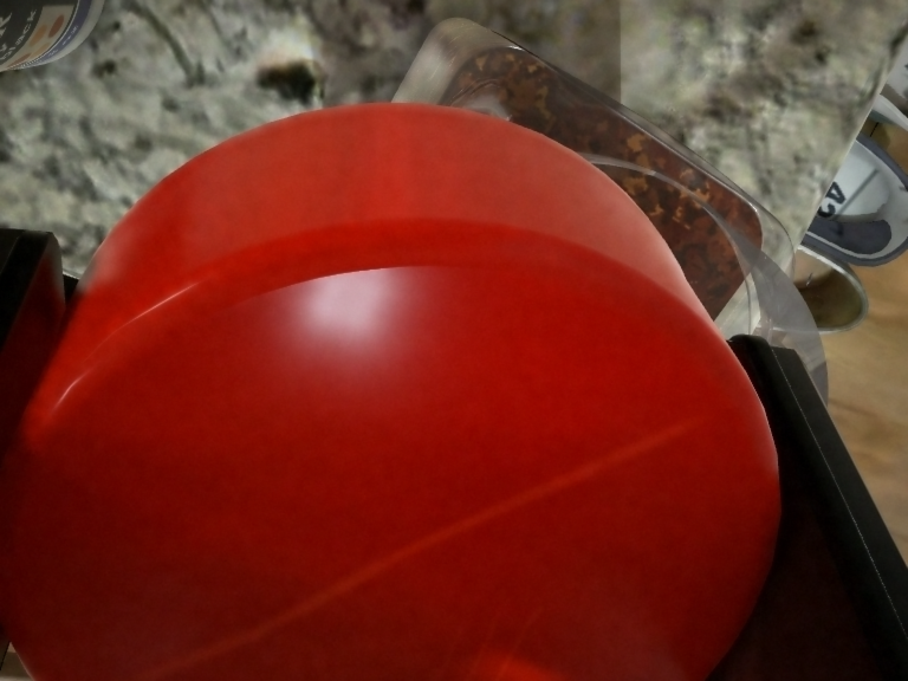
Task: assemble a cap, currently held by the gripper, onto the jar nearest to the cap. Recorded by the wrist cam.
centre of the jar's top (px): (610, 429)
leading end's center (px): (389, 410)
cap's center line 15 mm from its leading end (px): (401, 525)
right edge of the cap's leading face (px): (692, 317)
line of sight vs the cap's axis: 36 degrees
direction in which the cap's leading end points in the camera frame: [-0.12, -0.52, 0.84]
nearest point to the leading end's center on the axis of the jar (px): (648, 502)
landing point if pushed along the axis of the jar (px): (386, 346)

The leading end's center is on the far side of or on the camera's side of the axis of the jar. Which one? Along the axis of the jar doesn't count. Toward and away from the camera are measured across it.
camera's side

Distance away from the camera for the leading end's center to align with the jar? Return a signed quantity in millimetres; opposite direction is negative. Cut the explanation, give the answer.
17

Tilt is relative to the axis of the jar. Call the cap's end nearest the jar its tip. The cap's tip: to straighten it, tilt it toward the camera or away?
Away, by 10°.

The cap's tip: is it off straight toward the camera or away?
Toward, by 10°.

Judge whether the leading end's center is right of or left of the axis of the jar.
left

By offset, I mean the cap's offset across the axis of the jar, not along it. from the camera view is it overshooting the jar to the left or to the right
to the left
